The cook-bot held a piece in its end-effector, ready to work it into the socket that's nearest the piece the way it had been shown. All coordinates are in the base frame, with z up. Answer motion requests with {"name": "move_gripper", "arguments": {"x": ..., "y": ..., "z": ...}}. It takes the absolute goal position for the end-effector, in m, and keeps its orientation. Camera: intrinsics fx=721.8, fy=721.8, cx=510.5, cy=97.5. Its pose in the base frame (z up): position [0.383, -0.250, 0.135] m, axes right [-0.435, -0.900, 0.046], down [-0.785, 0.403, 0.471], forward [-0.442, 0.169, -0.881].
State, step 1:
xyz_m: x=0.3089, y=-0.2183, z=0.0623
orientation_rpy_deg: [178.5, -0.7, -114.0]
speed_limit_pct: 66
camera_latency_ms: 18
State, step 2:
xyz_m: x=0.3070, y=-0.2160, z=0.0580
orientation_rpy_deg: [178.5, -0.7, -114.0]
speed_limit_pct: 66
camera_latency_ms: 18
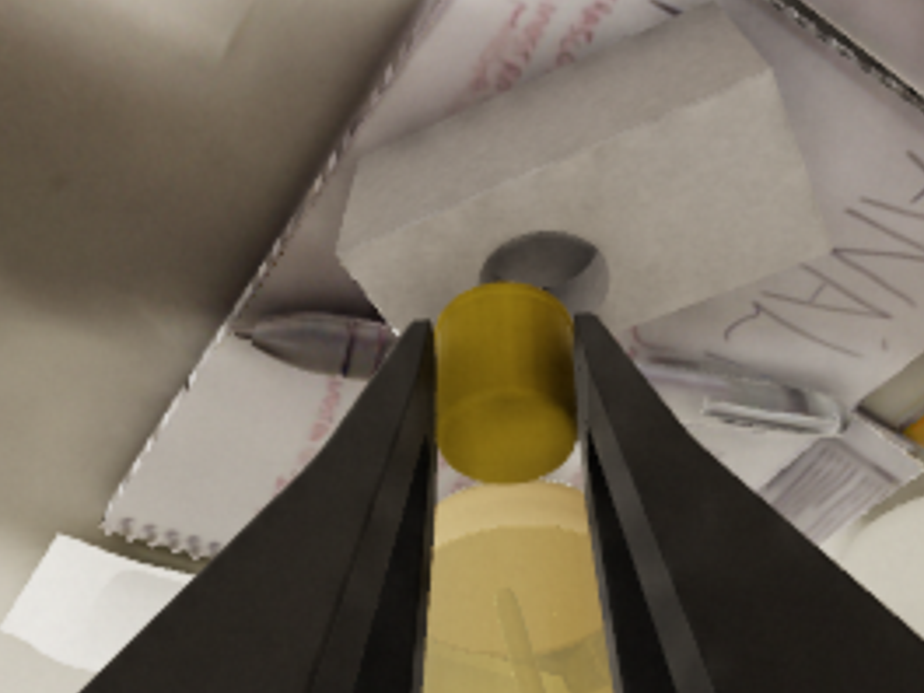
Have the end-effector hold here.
{"name": "move_gripper", "arguments": {"x": 0.3070, "y": -0.2160, "z": 0.0580}}

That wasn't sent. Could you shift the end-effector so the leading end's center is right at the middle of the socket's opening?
{"name": "move_gripper", "arguments": {"x": 0.3019, "y": -0.2218, "z": 0.0447}}
